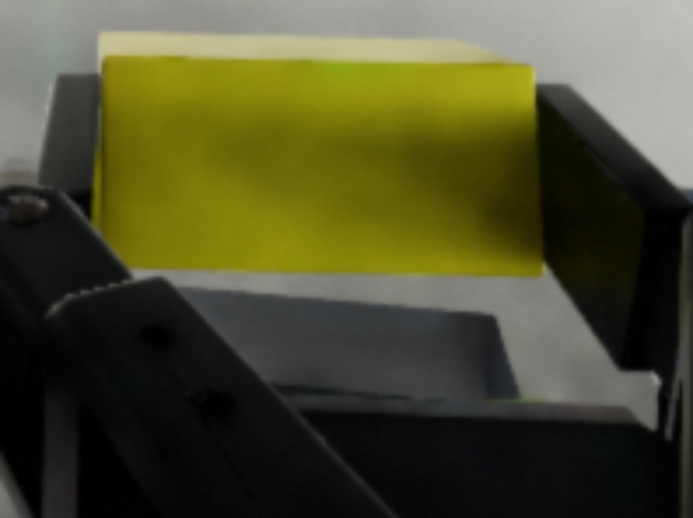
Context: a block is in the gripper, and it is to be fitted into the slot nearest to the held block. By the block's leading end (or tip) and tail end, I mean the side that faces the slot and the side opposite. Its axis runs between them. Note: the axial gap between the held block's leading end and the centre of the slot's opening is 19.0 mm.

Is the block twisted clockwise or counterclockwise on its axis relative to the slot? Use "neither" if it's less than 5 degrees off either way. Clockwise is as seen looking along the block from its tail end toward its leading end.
counterclockwise
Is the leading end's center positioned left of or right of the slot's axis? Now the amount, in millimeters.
1 mm left
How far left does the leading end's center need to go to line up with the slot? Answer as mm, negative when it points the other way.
-1
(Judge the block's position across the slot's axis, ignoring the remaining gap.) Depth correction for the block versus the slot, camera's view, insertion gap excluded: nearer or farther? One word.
nearer
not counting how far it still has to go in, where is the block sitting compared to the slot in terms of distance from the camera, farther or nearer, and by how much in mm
farther, 2 mm
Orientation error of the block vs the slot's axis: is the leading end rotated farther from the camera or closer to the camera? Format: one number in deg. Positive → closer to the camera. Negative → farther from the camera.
17
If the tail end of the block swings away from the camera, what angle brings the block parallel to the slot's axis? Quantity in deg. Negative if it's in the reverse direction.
-17
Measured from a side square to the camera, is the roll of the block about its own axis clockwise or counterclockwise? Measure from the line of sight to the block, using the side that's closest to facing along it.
counterclockwise
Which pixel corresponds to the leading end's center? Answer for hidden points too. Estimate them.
[301, 243]
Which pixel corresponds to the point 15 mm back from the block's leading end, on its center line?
[302, 142]
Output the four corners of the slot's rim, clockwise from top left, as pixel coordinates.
[113, 280], [497, 313], [539, 461], [82, 411]
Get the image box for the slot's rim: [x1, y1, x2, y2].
[82, 280, 539, 461]
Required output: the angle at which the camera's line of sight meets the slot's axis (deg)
51
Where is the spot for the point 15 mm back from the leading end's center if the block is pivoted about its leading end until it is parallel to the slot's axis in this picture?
[303, 153]
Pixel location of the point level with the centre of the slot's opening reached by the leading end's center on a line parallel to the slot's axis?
[297, 350]
